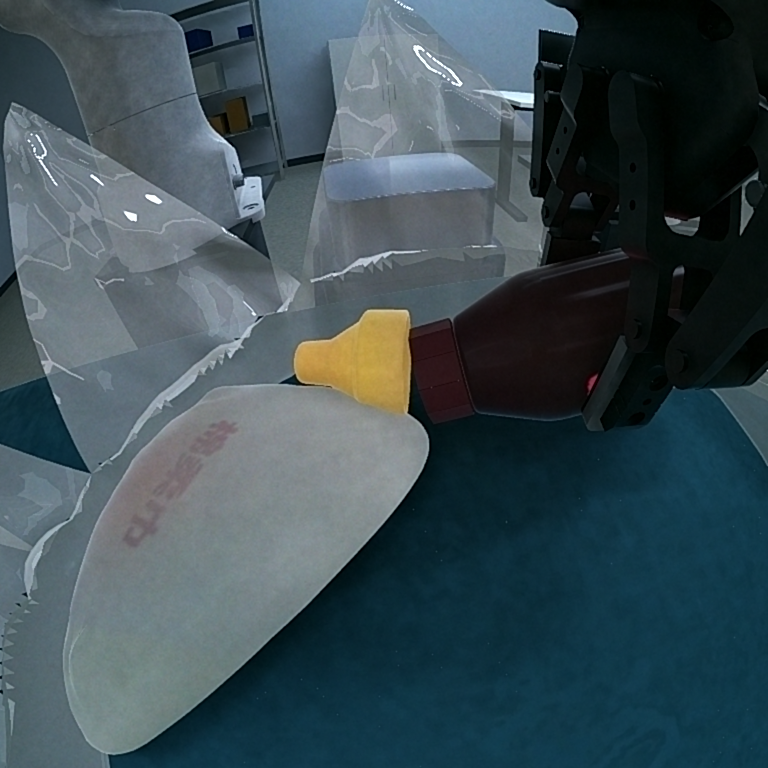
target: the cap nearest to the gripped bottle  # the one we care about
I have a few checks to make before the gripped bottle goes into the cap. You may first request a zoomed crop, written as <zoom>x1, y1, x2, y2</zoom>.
<zoom>310, 170, 670, 530</zoom>
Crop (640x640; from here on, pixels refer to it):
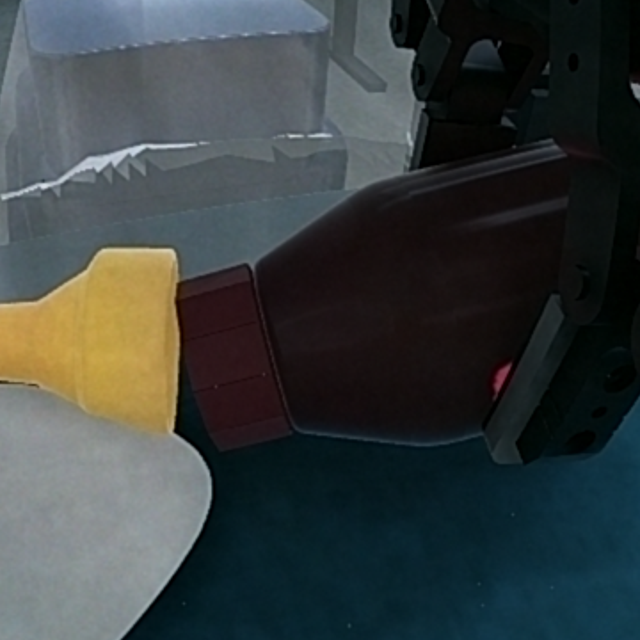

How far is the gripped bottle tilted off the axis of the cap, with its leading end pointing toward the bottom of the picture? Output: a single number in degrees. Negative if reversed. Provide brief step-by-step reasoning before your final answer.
Leading end at [202, 366]
50 mm back along its center line: [430, 307]
If it were straight, that would be at [430, 373]
The difference has a component of 64.3 px toward the top of the picture
At about 4.73 px/mm, that's 64.3 / 4.73 = 13.6 mm
Its rear end leans asin(13.6 / 50) = 16° that way, so its leading end points toward the bottom of the picture
=> 16

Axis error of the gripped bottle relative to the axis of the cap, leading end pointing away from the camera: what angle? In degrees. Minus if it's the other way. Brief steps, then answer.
If it were straight, the gripped bottle would be seen about 89° from end-on
It's seen about 81° from end-on
Its rear end leans 89 - 81 = 8° nearer to the camera, so its leading end points further from the camera
=> 8

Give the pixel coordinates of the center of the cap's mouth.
[173, 345]

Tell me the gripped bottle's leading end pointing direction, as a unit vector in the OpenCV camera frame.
[-0.93, 0.24, 0.26]

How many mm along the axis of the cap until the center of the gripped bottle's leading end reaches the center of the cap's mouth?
6.7 mm

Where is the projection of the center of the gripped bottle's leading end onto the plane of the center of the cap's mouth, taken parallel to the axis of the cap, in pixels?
[170, 365]
